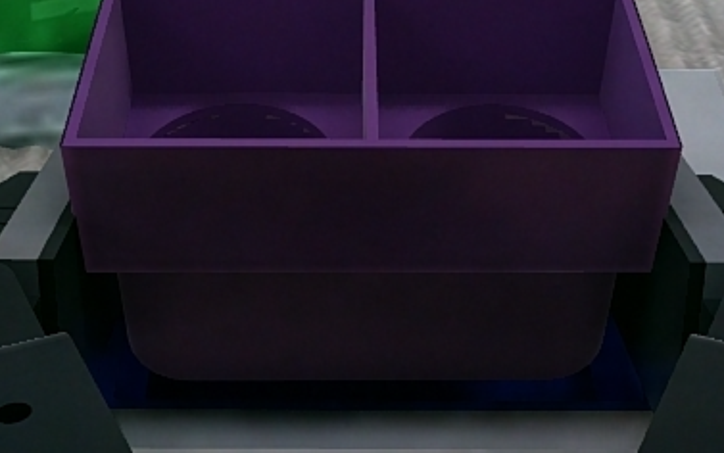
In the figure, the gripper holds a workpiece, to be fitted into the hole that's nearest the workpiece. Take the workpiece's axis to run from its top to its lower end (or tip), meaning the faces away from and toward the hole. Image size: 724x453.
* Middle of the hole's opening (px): [377, 295]
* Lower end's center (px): [366, 293]
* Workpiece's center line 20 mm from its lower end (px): [368, 181]
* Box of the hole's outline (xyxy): [112, 205, 645, 401]
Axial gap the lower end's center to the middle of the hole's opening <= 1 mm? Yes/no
Yes
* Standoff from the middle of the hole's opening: 0.8 mm
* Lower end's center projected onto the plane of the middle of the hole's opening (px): [365, 297]
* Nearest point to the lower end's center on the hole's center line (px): [378, 291]
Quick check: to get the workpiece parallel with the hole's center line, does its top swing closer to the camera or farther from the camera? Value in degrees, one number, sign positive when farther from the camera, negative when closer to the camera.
0
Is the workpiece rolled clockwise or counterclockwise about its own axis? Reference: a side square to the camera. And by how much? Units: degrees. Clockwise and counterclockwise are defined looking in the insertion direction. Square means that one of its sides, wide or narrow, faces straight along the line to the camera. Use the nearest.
2° counterclockwise
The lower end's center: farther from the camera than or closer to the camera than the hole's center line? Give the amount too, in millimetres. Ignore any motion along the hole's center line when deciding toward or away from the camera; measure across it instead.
0.5 mm closer
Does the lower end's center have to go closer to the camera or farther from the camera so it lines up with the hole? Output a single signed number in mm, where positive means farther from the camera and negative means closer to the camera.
0.5
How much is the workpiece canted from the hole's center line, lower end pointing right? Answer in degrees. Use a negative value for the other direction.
1
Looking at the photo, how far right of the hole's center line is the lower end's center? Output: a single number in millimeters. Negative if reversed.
-1.5
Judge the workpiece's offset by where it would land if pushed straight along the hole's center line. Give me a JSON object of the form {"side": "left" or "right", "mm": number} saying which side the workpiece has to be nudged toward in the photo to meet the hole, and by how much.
{"side": "right", "mm": 1.5}
